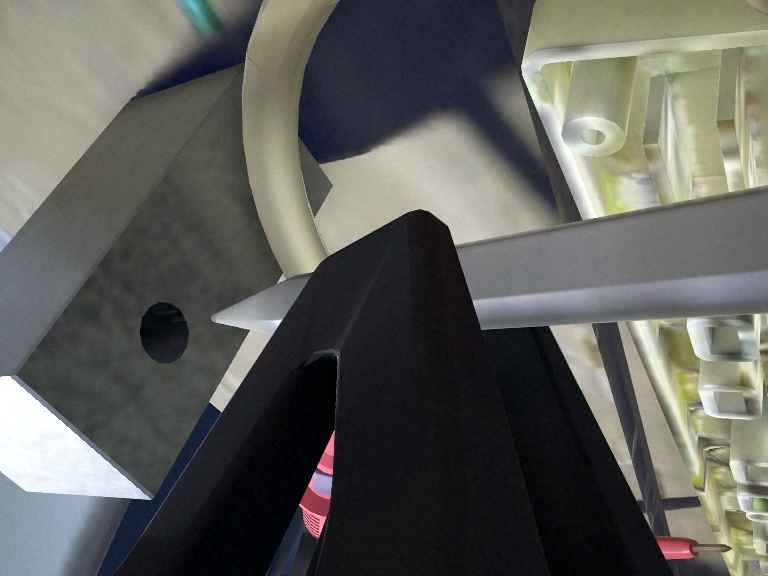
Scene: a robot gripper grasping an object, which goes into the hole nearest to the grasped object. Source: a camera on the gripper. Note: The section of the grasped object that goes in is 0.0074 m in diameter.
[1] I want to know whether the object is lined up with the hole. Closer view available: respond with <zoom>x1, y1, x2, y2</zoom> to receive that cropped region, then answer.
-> <zoom>30, 150, 380, 500</zoom>
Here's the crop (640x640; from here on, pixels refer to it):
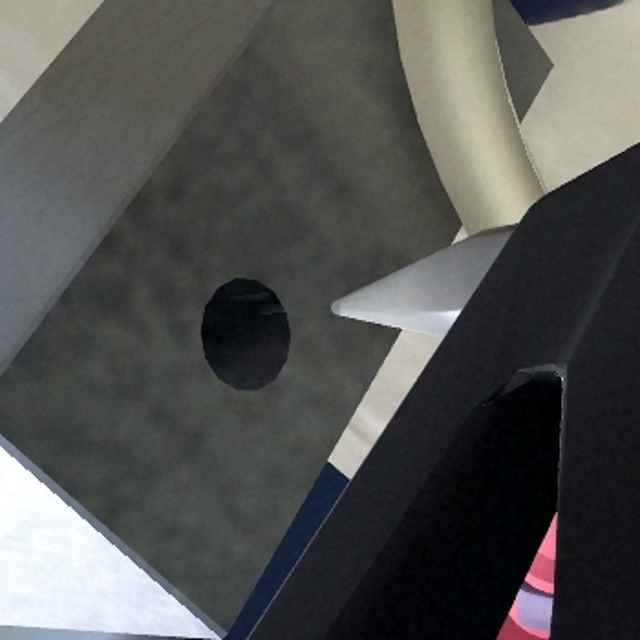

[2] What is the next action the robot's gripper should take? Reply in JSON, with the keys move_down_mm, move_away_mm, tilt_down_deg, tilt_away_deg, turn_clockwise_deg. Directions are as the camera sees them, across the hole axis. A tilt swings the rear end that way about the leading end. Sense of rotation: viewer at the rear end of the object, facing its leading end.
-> {"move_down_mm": 1.3, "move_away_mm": 2.8, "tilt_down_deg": 0, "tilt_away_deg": 14, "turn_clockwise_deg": 0}

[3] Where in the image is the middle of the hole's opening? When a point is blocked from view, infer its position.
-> (246, 334)

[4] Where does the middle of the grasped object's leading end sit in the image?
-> (337, 307)

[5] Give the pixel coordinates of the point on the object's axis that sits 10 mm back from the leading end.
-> (411, 298)

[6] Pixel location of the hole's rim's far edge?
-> (290, 329)

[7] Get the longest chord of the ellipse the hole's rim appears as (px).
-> 113 px

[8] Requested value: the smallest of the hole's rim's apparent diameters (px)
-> 88 px

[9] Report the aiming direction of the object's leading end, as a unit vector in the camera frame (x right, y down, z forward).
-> [-0.63, 0.09, 0.77]

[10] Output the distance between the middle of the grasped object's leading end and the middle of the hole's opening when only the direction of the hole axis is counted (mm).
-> 13.3 mm

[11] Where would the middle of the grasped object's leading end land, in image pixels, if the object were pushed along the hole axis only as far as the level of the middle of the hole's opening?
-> (215, 320)

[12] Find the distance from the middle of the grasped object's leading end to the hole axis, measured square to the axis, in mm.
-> 3.1 mm
